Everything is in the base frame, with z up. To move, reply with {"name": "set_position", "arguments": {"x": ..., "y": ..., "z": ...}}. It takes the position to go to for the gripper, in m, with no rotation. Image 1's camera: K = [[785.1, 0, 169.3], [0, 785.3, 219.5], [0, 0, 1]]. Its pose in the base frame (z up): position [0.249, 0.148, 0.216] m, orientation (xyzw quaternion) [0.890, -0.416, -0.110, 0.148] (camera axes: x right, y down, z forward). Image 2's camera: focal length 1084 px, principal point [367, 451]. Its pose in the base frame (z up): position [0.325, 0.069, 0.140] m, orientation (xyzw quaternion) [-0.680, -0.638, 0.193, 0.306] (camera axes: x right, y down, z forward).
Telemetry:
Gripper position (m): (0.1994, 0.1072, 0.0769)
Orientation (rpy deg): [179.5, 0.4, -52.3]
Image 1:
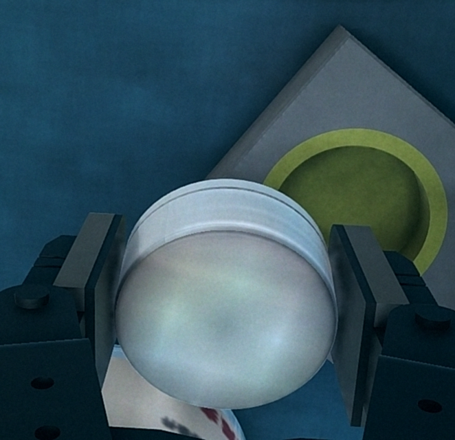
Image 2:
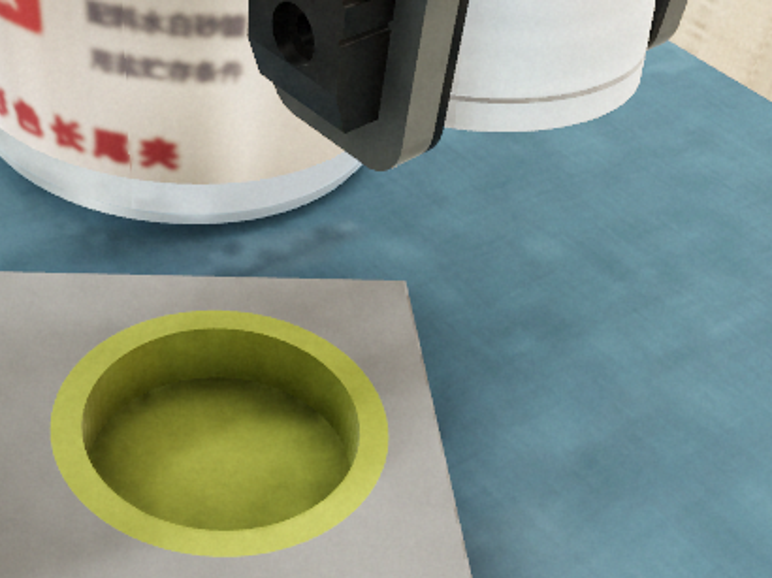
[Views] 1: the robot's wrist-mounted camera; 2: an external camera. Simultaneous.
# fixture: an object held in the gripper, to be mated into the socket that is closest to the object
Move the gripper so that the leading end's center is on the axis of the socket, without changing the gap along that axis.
{"name": "set_position", "arguments": {"x": 0.2128, "y": 0.0761, "z": 0.0769}}

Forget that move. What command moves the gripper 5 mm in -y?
{"name": "set_position", "arguments": {"x": 0.1994, "y": 0.1022, "z": 0.0769}}

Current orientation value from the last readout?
[179.5, 0.4, -52.3]
